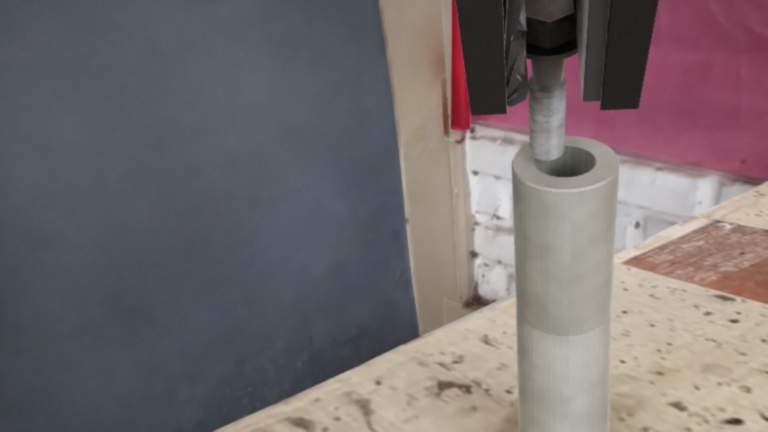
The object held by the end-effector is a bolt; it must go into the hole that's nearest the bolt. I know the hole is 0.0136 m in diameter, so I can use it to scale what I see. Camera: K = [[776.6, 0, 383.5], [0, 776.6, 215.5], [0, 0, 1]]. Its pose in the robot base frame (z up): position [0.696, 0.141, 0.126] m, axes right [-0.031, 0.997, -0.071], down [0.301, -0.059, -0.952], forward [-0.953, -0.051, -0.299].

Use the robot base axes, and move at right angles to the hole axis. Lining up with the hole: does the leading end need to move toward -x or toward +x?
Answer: +x

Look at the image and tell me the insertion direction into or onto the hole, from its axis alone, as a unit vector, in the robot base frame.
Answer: [-0.29, 0.04, -0.96]

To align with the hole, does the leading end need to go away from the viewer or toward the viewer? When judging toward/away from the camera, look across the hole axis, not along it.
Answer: toward

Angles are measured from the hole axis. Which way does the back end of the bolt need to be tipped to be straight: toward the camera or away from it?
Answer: The back end needs to be tipped away from the camera.

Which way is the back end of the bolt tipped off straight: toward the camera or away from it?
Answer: The back end is tipped toward the camera.

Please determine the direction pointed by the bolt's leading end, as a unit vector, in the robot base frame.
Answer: [-0.49, 0.07, -0.87]

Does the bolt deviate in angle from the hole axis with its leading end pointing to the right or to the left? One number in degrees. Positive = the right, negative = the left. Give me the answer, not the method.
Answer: -1

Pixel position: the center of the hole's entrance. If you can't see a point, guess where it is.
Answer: (564, 161)

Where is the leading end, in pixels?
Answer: (546, 148)

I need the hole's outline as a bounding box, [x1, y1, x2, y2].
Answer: [533, 145, 596, 177]

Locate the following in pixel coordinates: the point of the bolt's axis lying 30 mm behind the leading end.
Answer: (548, 37)

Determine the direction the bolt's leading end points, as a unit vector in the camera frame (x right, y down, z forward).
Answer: [0.14, 0.67, 0.73]

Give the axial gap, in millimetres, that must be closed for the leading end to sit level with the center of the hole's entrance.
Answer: 1.9 mm

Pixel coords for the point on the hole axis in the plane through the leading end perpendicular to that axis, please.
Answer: (564, 153)

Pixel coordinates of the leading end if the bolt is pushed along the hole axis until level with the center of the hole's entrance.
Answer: (546, 155)
